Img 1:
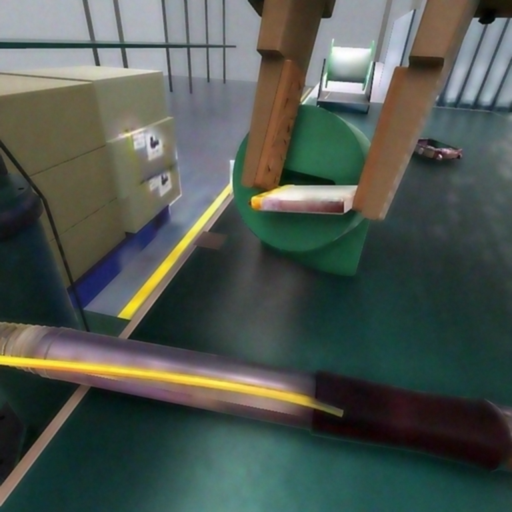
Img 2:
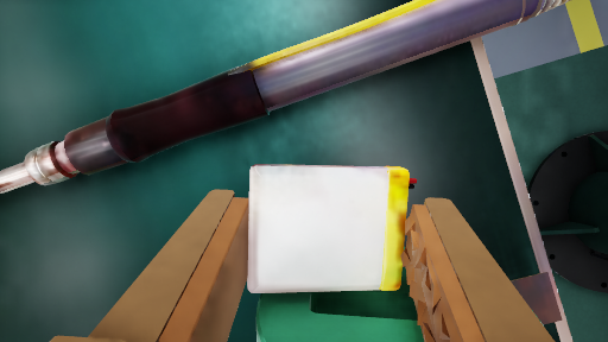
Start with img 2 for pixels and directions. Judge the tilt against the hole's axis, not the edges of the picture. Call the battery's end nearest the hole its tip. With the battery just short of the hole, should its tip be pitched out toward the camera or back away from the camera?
Back away from the camera
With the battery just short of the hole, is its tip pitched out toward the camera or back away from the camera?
Out toward the camera
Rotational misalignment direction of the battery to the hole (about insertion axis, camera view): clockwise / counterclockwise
counterclockwise
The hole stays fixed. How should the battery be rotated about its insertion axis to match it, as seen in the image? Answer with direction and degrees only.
clockwise 13 degrees
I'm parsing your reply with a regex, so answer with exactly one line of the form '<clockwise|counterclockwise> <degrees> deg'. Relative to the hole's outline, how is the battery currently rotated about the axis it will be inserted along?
counterclockwise 13 deg
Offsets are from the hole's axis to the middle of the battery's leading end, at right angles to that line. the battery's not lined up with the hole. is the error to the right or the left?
to the left
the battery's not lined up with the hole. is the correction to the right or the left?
to the right
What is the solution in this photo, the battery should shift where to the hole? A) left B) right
B
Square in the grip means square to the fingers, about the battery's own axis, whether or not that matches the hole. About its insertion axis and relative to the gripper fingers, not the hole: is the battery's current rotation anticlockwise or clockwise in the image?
anticlockwise
